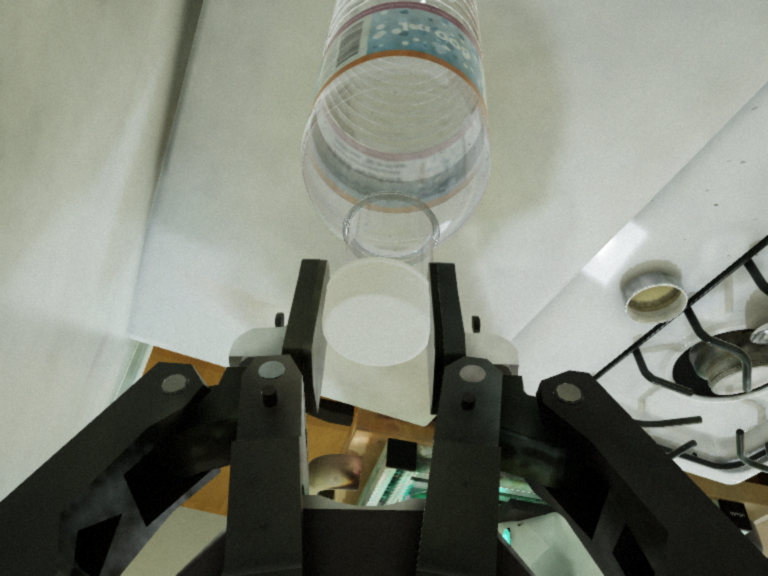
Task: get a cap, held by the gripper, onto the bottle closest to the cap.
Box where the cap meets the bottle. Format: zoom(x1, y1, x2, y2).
zoom(270, 160, 480, 370)
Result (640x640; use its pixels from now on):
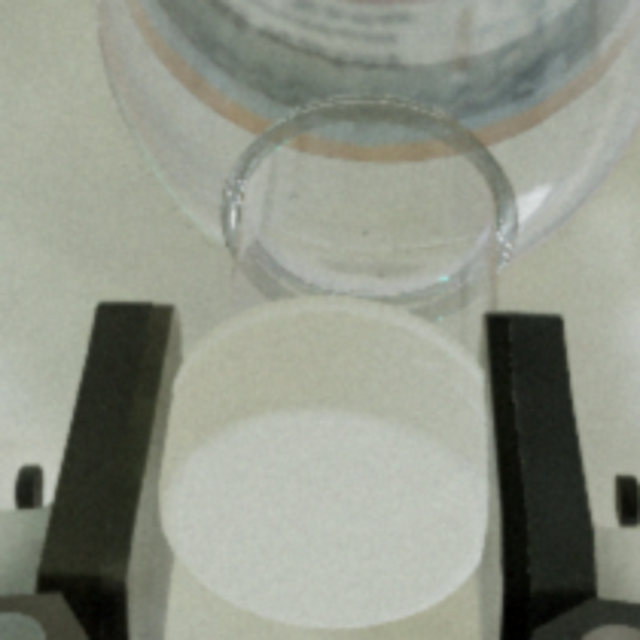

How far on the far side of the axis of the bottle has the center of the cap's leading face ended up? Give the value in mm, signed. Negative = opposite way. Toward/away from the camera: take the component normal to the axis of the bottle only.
0

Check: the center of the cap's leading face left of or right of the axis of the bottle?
Left

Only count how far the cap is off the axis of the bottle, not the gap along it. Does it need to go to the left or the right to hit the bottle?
right

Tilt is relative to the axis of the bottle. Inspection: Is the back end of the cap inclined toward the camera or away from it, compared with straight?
The back end is inclined 4° toward the camera.

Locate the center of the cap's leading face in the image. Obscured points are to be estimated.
(333, 421)

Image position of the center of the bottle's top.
(367, 230)

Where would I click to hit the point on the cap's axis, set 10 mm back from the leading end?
(325, 504)

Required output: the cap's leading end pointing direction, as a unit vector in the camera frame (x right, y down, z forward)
[0.06, -0.67, 0.74]

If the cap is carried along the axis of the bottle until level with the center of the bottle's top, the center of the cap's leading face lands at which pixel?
(349, 229)

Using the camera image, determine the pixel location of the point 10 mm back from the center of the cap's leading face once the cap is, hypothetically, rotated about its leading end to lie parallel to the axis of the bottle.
(326, 509)
